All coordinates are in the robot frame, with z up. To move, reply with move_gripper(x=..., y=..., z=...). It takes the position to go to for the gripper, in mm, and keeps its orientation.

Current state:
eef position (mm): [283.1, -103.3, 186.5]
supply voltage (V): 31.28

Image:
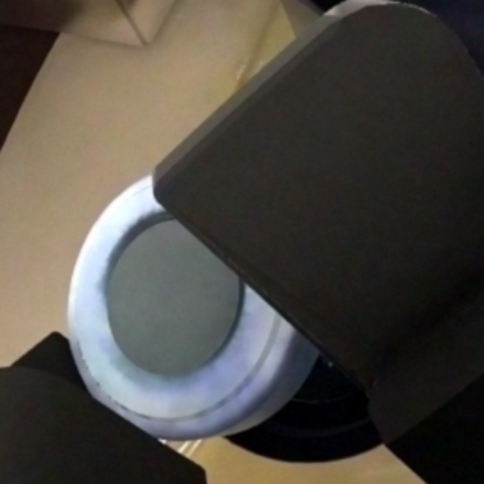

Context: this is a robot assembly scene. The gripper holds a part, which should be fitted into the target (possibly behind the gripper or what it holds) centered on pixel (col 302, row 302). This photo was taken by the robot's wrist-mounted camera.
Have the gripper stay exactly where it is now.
move_gripper(x=283.1, y=-103.3, z=186.5)
